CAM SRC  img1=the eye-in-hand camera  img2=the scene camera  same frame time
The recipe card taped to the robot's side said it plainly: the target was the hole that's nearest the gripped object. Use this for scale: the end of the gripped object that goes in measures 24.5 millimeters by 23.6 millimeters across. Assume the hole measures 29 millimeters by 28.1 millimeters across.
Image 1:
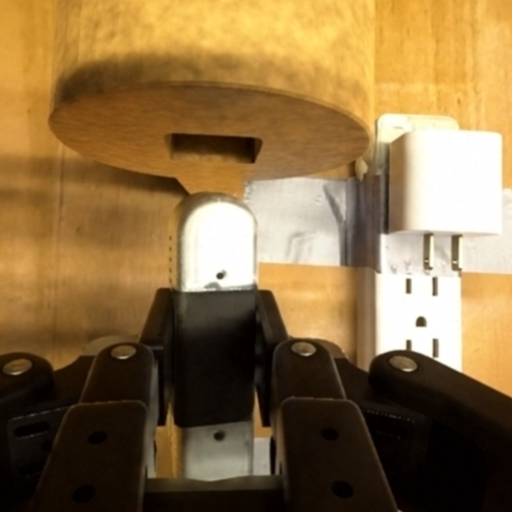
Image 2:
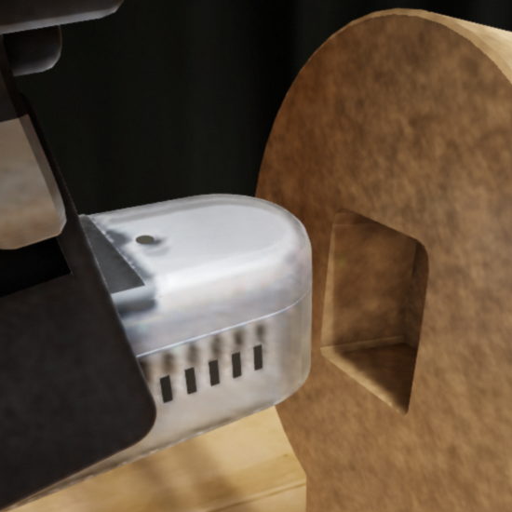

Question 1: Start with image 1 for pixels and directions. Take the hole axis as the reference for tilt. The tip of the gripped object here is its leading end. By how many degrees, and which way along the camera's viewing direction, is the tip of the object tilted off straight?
11° toward the camera

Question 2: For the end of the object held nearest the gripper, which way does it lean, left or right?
right

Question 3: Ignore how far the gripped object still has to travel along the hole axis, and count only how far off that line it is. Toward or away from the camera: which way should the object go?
Away from the camera

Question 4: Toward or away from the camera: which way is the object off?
Toward the camera
